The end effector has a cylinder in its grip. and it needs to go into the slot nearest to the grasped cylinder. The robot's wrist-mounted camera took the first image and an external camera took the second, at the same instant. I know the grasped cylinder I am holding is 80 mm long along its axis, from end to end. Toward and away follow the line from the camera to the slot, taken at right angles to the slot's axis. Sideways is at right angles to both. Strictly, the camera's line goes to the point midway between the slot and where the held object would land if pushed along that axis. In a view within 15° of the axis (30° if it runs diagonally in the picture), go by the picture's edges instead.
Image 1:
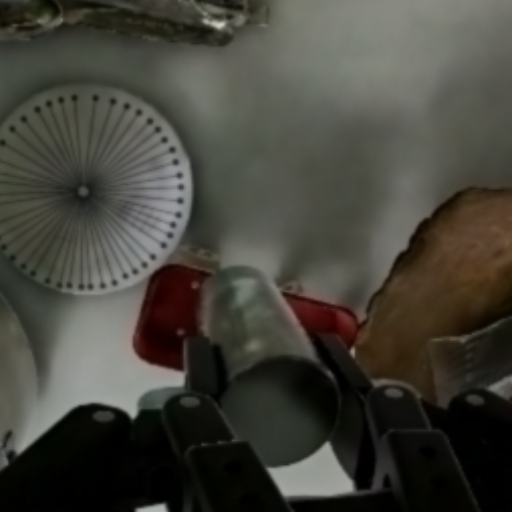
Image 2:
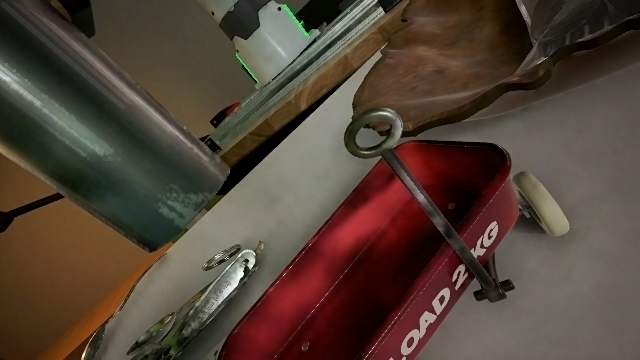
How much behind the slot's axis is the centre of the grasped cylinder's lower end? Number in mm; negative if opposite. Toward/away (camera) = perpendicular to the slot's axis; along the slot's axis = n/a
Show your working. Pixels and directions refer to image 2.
Image 2: leading end at [191, 207], slot at [343, 264]
Image 1: leading end at [238, 307], slot at [248, 337]
Let g be the gap along the axis, d the offset away from image 2's camera, and s the offset downward in image 2
s ≈ 14.6 mm
In image 2 it looks 43.8 mm out along the axis: 0.8 g + 0.6 d - 0.06 s = 43.8
In image 1 it looks -11.9 mm out along the axis: 0.41 g - 0.79 d - 0.45 s = -11.9
Solving: g = 36.6 mm, d = 25.7 mm
Answer: 25.7
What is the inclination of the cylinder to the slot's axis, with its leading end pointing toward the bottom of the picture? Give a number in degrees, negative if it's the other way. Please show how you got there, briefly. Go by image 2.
Leading end at [191, 207]
50 mm back along its center line: [17, 69]
If it were straight, that would be at [15, 70]
The difference has a component of 1.9 px toward the top of the picture
At about 4.76 px/mm, that's 1.9 / 4.76 = 0.4 mm
Its rear end leans asin(0.4 / 50) = 0° that way
Answer: 0
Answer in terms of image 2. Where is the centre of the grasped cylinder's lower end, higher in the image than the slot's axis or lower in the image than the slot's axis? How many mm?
14.6 mm lower
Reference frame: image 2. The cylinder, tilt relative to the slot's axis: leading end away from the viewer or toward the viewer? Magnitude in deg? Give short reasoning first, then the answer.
If it were straight, the cylinder would be seen about 81° from end-on
It's seen about 81° from end-on
Its rear end leans 81 - 81 = 0°
Answer: 0°
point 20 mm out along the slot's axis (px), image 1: [254, 356]
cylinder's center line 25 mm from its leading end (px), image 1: [247, 332]
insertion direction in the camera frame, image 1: [0.00, -0.24, 0.97]
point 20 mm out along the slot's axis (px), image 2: [295, 221]
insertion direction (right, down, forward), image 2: [0.64, 0.66, 0.39]
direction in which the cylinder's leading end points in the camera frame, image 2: [0.64, 0.67, 0.38]
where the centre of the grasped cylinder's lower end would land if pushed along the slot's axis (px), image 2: [278, 274]
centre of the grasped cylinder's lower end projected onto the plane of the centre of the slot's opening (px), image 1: [227, 277]
